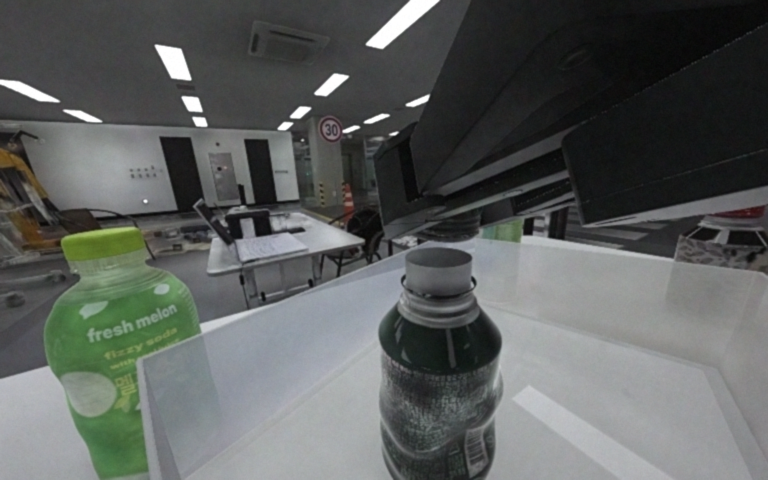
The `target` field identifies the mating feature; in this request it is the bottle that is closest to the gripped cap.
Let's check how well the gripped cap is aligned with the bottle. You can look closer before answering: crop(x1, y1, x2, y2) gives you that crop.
crop(390, 190, 510, 310)
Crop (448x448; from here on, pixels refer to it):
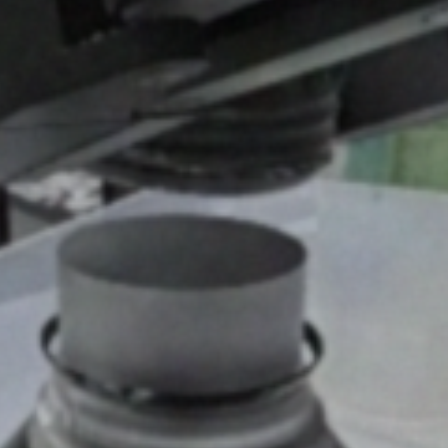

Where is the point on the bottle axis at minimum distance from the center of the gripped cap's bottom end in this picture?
[178, 152]

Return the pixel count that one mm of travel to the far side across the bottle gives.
2.2

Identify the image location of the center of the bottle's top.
[178, 247]

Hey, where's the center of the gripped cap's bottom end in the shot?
[178, 152]

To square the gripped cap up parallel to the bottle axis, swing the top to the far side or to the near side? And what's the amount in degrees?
4° to the far side

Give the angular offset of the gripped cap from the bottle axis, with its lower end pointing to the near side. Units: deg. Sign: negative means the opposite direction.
-4

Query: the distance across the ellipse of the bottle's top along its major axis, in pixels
250

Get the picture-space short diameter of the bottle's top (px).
77

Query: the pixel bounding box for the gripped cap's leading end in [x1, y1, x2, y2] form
[37, 115, 326, 202]

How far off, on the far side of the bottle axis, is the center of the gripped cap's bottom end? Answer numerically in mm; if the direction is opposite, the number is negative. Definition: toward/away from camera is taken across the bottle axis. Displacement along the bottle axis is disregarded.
0.0

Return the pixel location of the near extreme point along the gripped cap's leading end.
[176, 198]

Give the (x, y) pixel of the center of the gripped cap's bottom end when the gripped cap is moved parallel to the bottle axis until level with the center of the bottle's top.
[178, 247]

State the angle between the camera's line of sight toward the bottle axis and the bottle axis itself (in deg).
72

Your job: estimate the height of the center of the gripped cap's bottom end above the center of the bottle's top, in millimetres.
13.3

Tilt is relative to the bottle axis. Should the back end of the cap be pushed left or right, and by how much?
Left, 7°

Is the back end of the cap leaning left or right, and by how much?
Right, 7°
